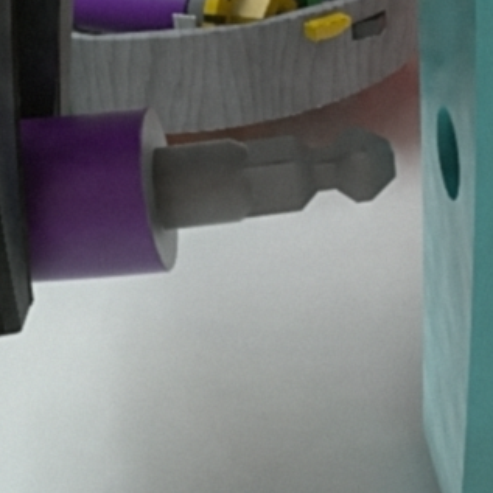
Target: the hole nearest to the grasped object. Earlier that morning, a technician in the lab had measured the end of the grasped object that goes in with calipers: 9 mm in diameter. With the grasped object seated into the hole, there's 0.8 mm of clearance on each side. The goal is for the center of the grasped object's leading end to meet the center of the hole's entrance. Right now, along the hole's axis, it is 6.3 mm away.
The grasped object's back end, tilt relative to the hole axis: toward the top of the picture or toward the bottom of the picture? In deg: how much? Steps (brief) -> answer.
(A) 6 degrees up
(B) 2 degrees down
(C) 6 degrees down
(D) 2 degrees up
Leading end at (393, 158)
30 mm back along its center line: (116, 193)
If it were straight, that would be at (113, 184)
The difference has a component of 9.3 px toward the bottom of the picture
At about 9.29 px/mm, that's 9.3 / 9.29 = 1.0 mm
Its back end leans asin(1.0 / 30) = 2° that way, so its leading end points toward the top of the picture
=> B
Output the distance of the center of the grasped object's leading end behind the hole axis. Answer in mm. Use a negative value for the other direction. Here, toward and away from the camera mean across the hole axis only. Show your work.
Leading end at (393, 158), hole at (447, 153)
Gap along the axis ≈ 6.3 mm
Pushed straight in, it lands at (450, 151)
Its miss has a component of 3.0 px toward the viewer
Scale that way ≈ 1.96 px/mm
Offset = 3.0 / 1.96 = 1.5 mm
=> -1.5
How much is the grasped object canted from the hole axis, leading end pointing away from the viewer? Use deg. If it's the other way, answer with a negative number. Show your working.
Leading end at (393, 158)
30 mm back along its center line: (116, 193)
If it were straight, that would be at (113, 184)
The difference has a component of 1.8 px away from the viewer
At about 1.93 px/mm, that's 1.8 / 1.93 = 0.9 mm
Its back end leans asin(0.9 / 30) = 2° that way, so its leading end points toward the viewer
=> -2
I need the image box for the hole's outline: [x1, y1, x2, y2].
[436, 105, 460, 201]
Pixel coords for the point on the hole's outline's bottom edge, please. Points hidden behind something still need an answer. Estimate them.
(453, 201)
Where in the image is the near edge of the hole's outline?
(458, 151)
